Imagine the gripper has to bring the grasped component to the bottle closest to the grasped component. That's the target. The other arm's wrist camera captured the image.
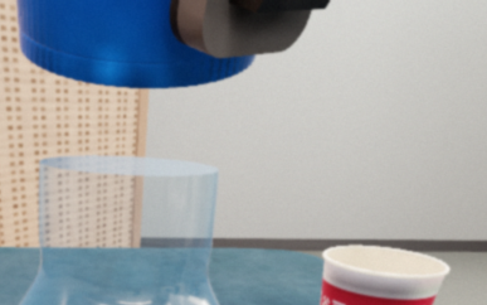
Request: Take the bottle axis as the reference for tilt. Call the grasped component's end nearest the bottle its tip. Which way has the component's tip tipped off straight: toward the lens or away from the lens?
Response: Away from the lens, by 19°.
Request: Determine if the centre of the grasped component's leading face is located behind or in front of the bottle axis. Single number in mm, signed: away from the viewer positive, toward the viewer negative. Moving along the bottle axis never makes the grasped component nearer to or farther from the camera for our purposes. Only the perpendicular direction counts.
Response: 0
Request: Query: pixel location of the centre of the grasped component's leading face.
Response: (137, 46)
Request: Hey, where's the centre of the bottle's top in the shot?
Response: (129, 163)
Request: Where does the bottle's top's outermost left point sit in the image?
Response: (39, 159)
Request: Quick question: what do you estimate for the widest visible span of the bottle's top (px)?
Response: 180 px
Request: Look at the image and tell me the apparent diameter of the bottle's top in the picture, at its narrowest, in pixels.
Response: 20 px
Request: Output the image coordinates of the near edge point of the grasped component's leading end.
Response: (135, 89)
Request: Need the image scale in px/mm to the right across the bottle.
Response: 5.3
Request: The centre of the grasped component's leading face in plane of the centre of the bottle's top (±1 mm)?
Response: no
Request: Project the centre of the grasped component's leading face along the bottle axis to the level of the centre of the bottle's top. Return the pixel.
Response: (131, 163)
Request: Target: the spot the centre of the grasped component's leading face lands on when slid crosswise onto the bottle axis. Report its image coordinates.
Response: (134, 46)
